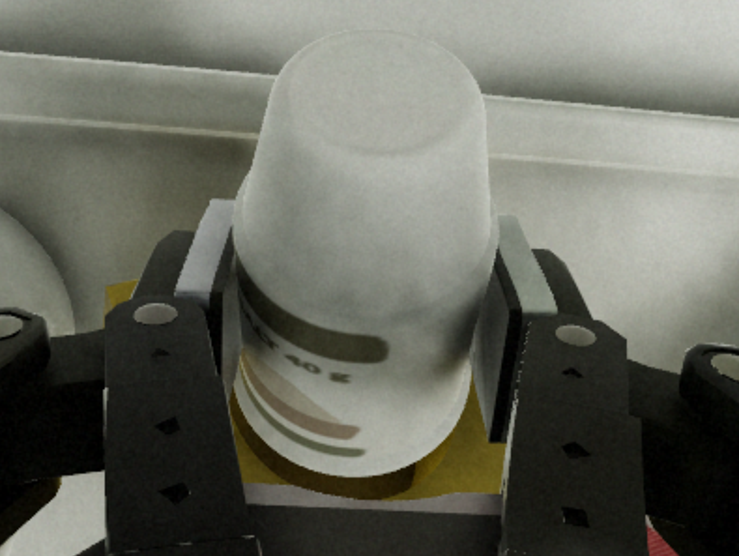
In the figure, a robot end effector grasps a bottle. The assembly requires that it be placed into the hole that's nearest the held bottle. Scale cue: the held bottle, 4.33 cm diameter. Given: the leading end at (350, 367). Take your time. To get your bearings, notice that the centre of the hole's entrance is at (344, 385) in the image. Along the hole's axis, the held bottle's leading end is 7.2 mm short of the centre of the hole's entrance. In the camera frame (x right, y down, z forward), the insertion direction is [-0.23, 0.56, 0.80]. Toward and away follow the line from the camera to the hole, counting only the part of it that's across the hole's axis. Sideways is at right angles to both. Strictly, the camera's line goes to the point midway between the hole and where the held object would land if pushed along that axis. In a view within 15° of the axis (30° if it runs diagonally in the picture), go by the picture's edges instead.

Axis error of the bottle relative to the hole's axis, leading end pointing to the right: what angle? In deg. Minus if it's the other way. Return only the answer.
11
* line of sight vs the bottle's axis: 30°
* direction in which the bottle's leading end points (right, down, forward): [-0.03, 0.60, 0.80]
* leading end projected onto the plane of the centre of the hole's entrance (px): (341, 384)
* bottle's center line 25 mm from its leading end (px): (358, 290)
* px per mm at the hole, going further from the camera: 4.6
